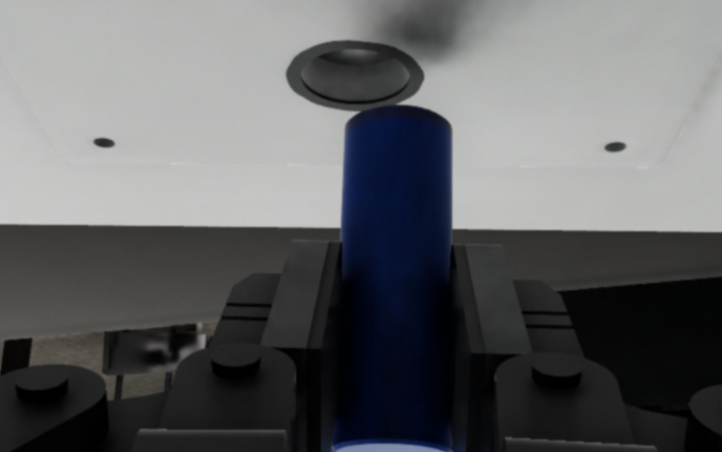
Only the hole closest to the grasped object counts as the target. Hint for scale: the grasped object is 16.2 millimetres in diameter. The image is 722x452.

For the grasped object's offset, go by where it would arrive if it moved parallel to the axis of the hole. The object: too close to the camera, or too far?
Too close
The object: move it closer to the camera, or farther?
Farther
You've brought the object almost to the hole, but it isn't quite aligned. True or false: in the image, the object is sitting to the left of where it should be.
False
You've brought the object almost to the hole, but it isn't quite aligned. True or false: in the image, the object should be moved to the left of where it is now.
True
